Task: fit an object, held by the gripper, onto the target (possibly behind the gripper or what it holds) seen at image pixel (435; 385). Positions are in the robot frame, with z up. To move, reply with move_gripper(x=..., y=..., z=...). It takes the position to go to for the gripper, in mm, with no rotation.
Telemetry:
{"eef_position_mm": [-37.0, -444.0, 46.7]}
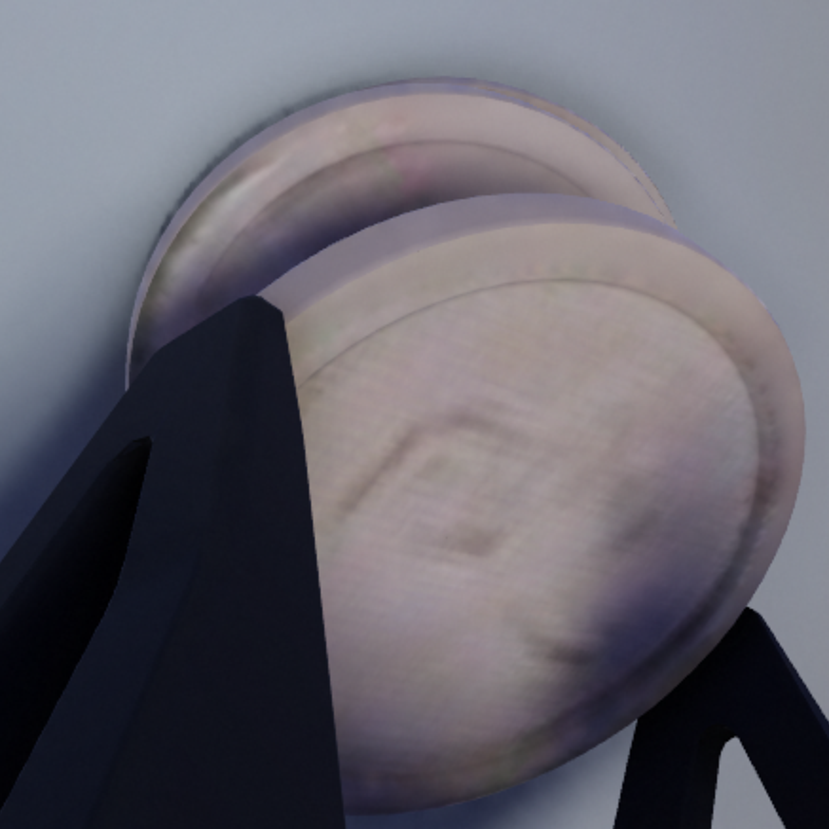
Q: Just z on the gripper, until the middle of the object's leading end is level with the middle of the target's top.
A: move_gripper(x=-37.0, y=-444.0, z=21.3)

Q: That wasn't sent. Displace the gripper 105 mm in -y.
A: move_gripper(x=-37.0, y=-549.0, z=46.7)
